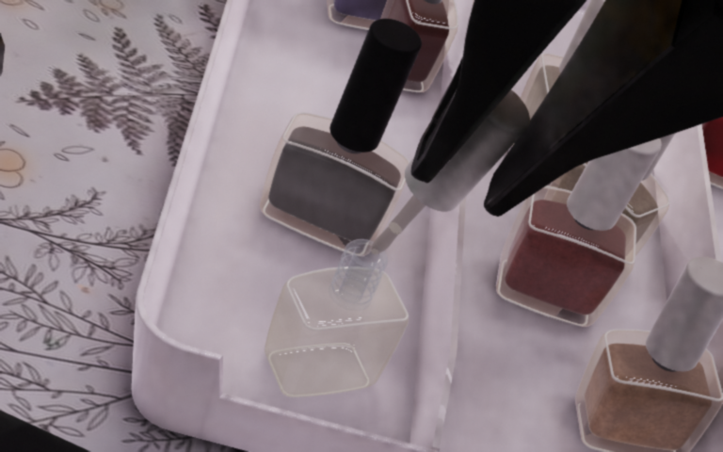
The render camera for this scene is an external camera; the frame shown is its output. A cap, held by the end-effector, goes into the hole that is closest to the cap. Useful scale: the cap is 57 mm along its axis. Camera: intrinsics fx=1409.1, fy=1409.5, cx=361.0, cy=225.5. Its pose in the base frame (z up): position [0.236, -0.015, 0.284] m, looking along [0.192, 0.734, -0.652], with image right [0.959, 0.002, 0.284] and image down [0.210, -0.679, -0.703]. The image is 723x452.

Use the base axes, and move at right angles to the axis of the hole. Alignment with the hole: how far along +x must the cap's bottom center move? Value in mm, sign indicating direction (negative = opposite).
-1.5
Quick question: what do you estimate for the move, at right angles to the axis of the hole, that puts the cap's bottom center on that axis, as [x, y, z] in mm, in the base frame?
[-1.5, 0.6, 0.0]
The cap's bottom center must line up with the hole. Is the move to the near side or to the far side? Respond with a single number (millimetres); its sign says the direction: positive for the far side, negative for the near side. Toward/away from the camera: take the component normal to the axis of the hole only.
0.2
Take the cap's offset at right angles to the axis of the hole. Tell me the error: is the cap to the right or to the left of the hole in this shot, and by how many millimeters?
To the right, 1.6 millimeters
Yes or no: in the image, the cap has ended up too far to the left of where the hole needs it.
No
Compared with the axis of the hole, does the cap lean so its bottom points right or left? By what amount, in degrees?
Left, 14°
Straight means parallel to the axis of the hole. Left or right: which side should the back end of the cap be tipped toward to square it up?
Left
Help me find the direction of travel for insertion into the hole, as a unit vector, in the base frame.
[0.00, 0.00, -1.00]
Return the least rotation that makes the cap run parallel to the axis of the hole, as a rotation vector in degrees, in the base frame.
[-4, -13, 0]
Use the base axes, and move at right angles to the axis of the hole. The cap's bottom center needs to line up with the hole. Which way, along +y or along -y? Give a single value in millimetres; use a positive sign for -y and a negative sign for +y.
-0.6
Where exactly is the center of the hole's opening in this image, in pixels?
(367, 253)
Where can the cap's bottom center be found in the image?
(374, 251)
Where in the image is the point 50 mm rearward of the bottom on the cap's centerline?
(485, 124)
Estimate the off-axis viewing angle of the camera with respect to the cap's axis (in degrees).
50°
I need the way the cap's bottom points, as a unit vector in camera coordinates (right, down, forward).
[-0.50, 0.59, 0.64]
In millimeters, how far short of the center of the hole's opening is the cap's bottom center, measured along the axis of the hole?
1.7 mm
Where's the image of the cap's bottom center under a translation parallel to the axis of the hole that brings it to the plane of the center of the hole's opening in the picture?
(372, 256)
